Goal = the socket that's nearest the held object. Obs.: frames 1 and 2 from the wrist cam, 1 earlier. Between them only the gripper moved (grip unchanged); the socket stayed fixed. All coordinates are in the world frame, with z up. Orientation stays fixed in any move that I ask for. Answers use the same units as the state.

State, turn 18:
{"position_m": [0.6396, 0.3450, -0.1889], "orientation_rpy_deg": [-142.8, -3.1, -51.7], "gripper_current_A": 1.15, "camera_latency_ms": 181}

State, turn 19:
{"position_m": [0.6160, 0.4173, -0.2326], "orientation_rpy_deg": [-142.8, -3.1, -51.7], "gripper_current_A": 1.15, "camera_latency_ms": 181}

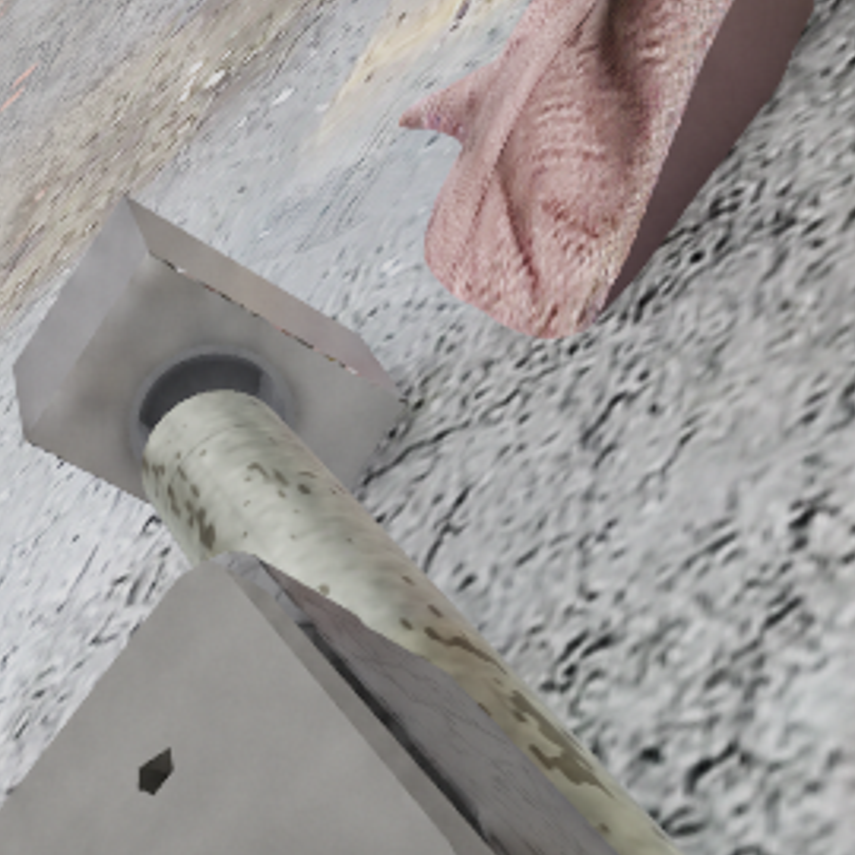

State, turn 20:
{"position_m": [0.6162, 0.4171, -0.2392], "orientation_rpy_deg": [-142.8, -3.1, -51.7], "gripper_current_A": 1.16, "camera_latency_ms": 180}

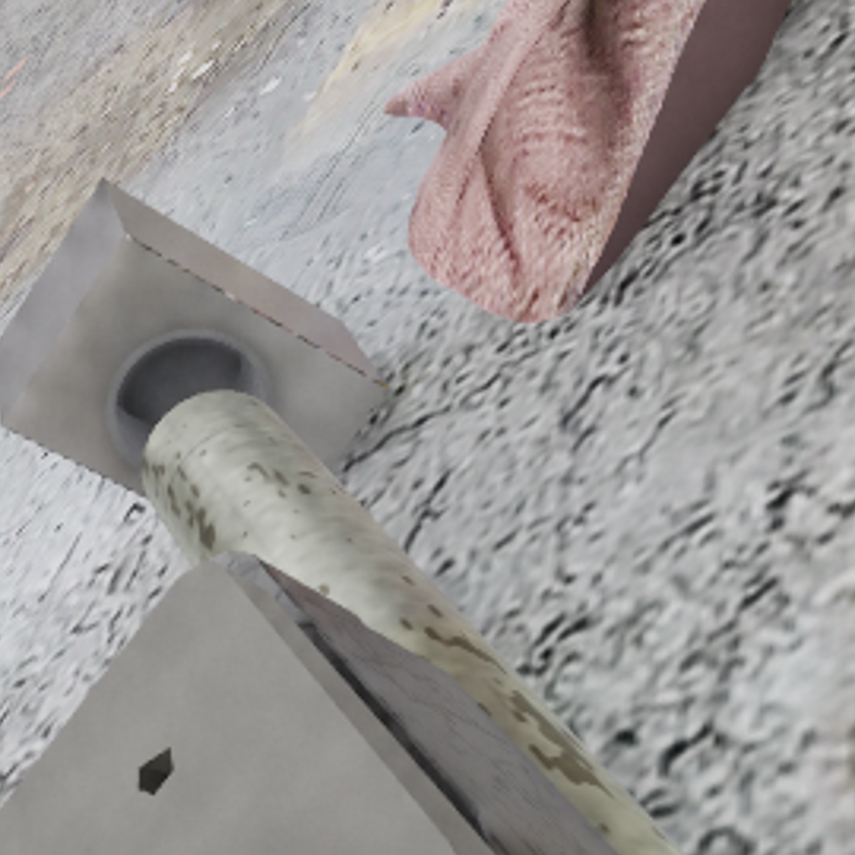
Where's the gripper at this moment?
[0.6162, 0.4171, -0.2392]
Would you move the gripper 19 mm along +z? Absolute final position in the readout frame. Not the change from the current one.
[0.6162, 0.4171, -0.2202]
